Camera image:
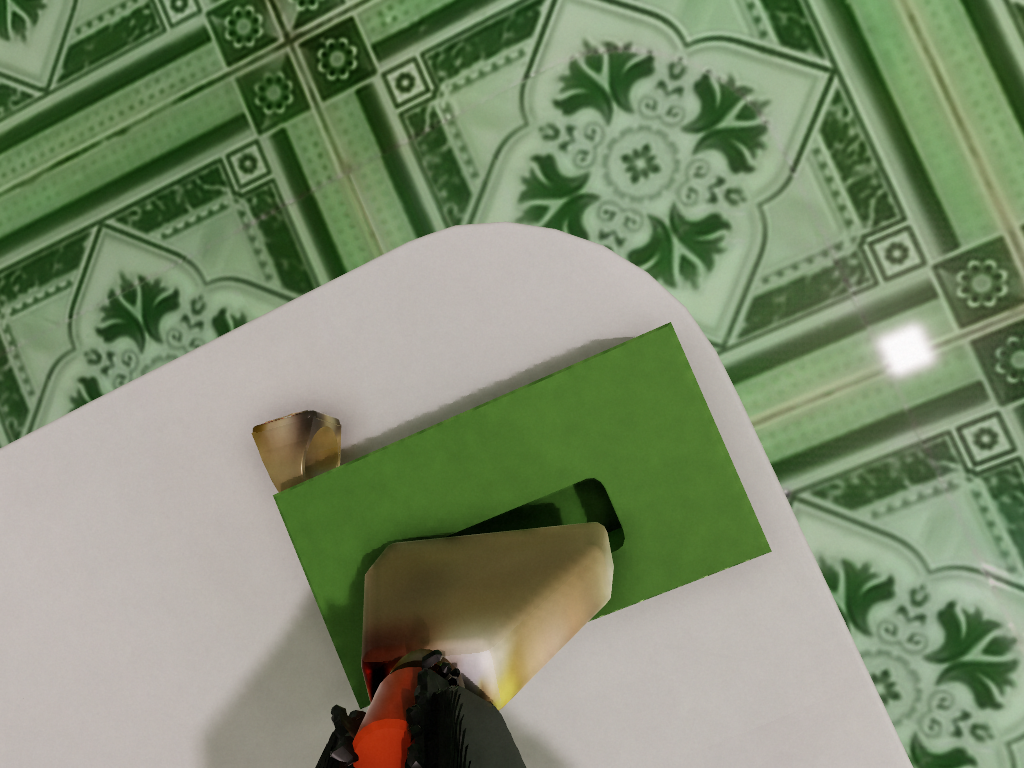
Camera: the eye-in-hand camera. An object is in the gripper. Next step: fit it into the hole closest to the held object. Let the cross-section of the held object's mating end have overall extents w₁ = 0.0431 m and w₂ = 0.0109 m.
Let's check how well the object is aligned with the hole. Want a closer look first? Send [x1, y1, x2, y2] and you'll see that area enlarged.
[210, 318, 660, 768]
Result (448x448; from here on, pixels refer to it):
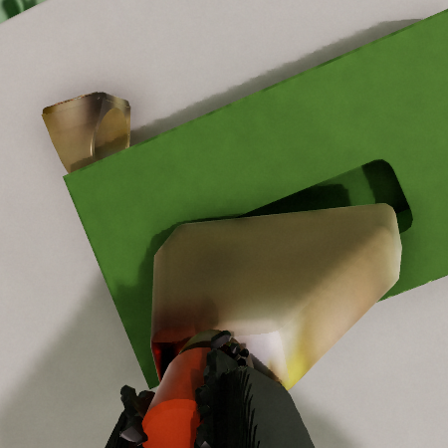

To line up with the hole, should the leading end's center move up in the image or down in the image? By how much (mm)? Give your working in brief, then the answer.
Leading end at (287, 236), hole at (288, 236)
Gap along the axis ≈ 2.9 mm
Pushed straight in, it lands at (290, 233)
Its miss has a component of 3.2 px up in the image
Scale that way ≈ 5.26 px/mm
Offset = 3.2 / 5.26 = 0.6 mm
=> 0.6 mm down

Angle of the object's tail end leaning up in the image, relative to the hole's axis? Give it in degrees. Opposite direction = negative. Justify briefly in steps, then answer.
Leading end at (287, 236)
50 mm back along its center line: (197, 397)
If it were straight, that would be at (217, 323)
The difference has a component of 78.7 px down in the image
At about 7.81 px/mm, that's 78.7 / 7.81 = 10.1 mm
Its tail end leans asin(10.1 / 50) = 12° that way, so its leading end points up in the image
=> -12

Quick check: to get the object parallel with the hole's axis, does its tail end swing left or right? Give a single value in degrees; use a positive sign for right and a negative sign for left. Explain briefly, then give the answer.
Leading end at (287, 236)
50 mm back along its center line: (197, 397)
If it were straight, that would be at (217, 323)
The difference has a component of 23.2 px left
At about 7.62 px/mm, that's 23.2 / 7.62 = 3.0 mm
Its tail end leans asin(3.0 / 50) = 3° that way, so its leading end points right
=> 3

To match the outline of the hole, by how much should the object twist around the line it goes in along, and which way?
Anticlockwise, 14°.

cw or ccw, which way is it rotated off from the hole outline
cw
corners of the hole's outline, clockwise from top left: (165, 246), (387, 154), (418, 226), (194, 315)
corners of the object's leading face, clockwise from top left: (177, 221), (394, 199), (404, 252), (188, 271)
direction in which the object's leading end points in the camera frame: [0.22, -0.22, 0.95]
